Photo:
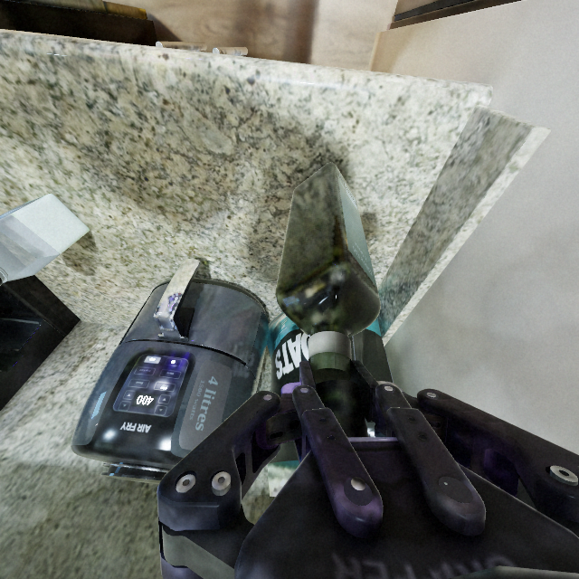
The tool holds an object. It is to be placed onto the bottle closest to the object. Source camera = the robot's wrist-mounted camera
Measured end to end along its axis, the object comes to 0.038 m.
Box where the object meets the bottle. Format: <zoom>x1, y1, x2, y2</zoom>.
<zoom>290, 330, 390, 430</zoom>
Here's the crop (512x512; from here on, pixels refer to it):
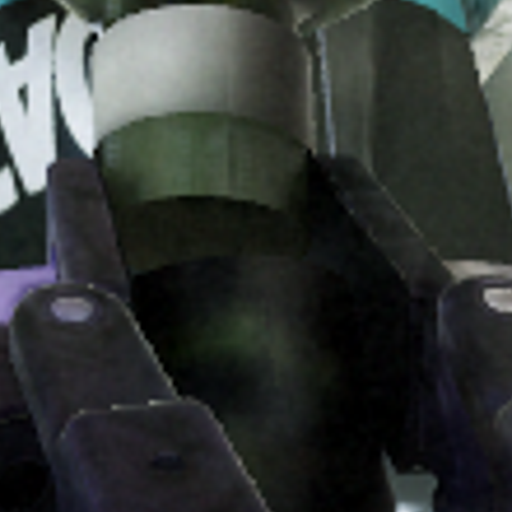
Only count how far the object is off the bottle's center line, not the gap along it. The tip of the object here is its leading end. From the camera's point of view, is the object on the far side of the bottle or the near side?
The near side
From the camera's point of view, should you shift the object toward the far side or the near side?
The far side
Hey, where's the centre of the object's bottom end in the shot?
(224, 305)
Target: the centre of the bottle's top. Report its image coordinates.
(204, 240)
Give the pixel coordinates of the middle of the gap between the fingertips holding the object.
(201, 220)
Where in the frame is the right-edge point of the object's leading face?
(351, 296)
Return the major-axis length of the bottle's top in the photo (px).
212 px
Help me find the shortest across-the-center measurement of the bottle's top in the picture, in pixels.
85 px
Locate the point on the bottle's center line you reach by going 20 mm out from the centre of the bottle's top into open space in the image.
(209, 406)
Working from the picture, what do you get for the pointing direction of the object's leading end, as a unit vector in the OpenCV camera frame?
[-0.01, -0.72, 0.69]
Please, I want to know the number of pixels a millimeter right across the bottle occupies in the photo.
7.7
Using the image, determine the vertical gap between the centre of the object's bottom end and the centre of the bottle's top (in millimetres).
9.6 mm
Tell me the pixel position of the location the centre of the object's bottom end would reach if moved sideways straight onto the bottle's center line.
(206, 316)
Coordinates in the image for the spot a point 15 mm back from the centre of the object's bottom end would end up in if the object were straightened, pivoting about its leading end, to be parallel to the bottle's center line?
(230, 439)
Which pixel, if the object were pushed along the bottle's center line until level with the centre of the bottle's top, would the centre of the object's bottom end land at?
(221, 228)
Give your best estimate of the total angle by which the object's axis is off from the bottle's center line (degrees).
6 degrees
